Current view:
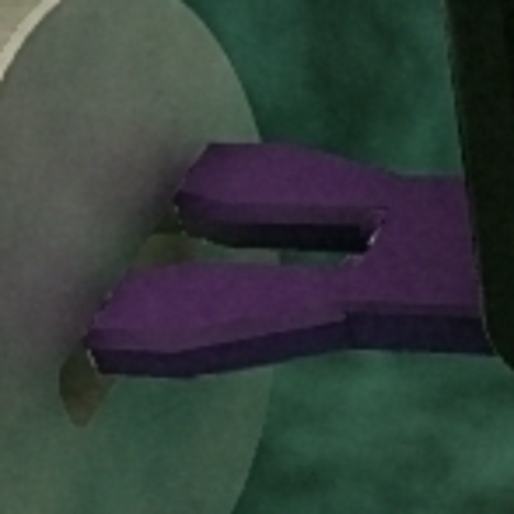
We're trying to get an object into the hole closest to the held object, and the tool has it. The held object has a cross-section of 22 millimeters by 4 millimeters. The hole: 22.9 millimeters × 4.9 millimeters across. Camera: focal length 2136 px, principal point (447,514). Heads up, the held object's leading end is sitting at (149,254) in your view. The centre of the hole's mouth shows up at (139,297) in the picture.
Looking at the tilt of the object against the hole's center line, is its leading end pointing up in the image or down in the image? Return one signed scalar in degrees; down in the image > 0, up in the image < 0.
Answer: 0

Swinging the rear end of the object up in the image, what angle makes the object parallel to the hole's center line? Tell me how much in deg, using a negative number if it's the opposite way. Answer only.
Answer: 0

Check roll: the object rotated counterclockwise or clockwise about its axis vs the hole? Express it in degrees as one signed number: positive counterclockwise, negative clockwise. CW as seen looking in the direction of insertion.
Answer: 1

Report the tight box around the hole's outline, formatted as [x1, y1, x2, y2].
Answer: [53, 169, 215, 437]

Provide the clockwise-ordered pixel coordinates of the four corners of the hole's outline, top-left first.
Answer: (195,169), (215,226), (78,437), (53,379)

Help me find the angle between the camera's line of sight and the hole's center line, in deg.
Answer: 60°

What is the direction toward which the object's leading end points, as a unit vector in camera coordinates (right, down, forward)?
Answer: [-0.93, -0.07, 0.35]

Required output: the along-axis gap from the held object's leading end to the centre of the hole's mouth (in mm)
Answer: 0.5 mm

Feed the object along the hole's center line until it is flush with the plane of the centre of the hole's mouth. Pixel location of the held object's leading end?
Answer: (142,254)
